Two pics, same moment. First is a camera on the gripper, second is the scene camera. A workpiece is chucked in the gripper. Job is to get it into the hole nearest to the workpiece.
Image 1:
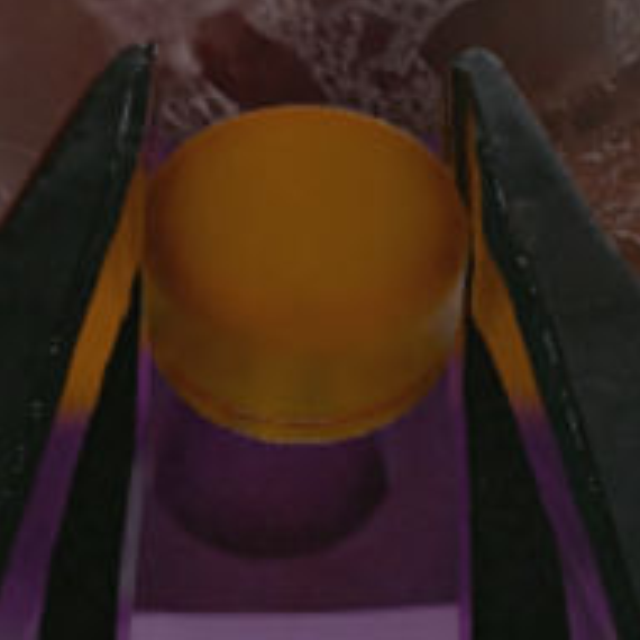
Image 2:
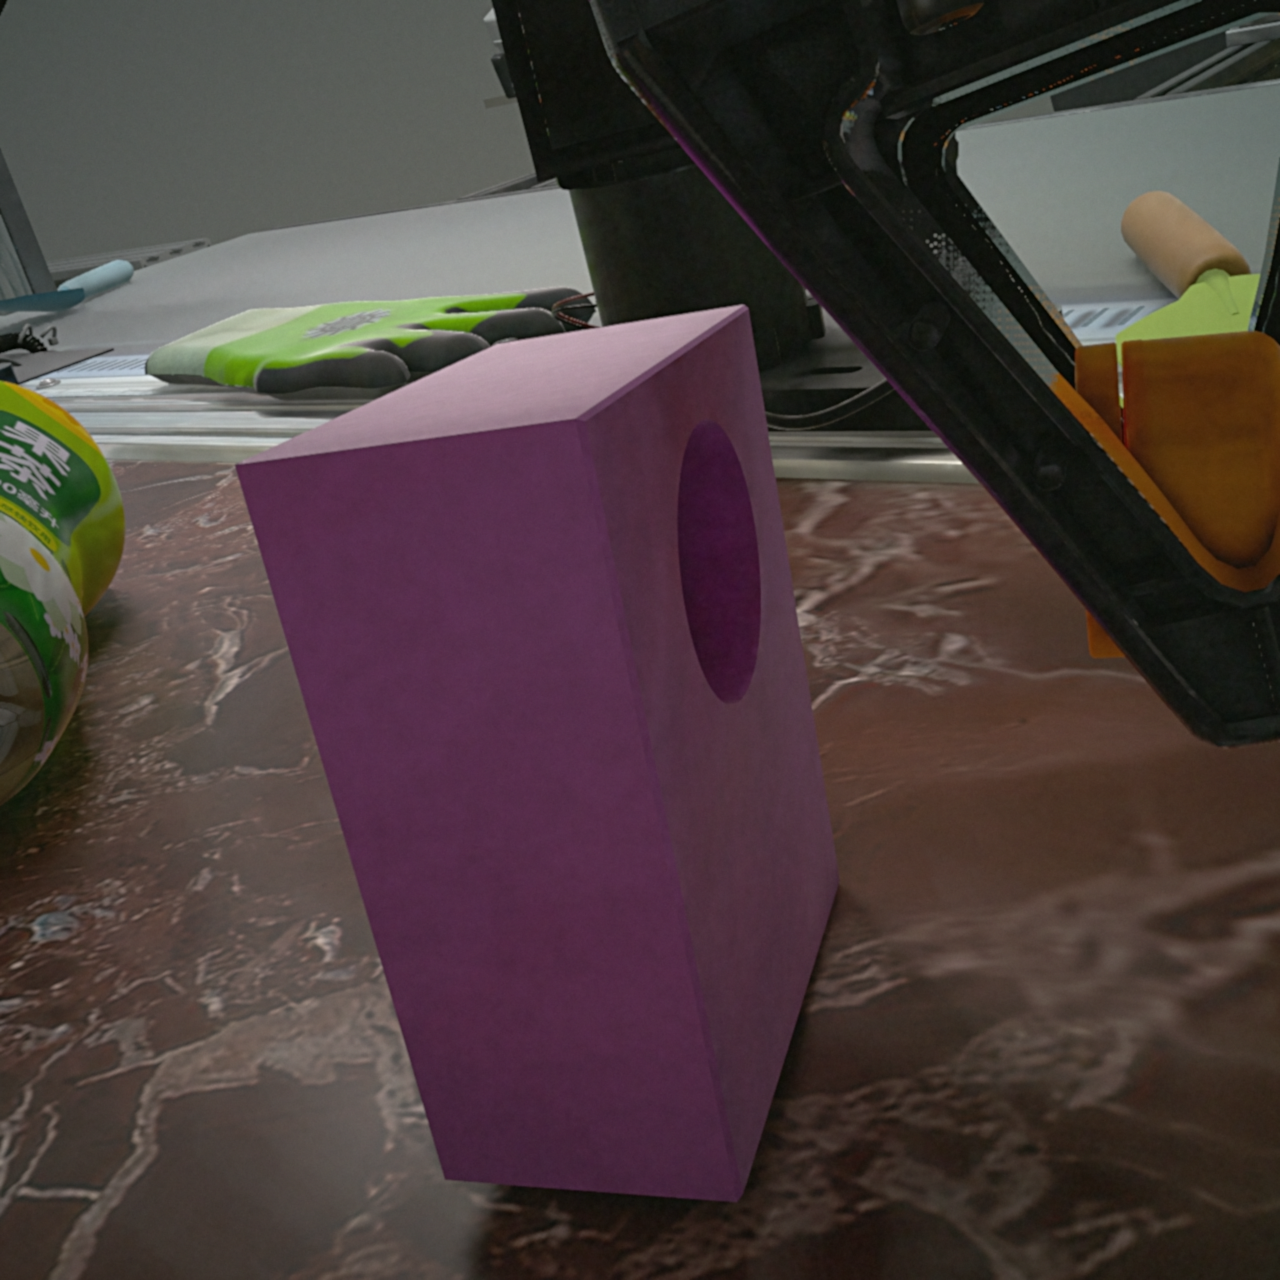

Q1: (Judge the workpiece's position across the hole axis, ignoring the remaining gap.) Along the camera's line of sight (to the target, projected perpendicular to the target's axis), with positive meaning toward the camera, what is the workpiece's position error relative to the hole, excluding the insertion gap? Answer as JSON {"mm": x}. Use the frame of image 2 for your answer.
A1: {"mm": 4.3}
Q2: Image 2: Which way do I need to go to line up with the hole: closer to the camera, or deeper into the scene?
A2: Deeper into the scene.
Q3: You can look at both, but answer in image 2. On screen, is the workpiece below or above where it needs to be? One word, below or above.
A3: above
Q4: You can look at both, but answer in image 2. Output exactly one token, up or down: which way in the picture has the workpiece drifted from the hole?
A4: up
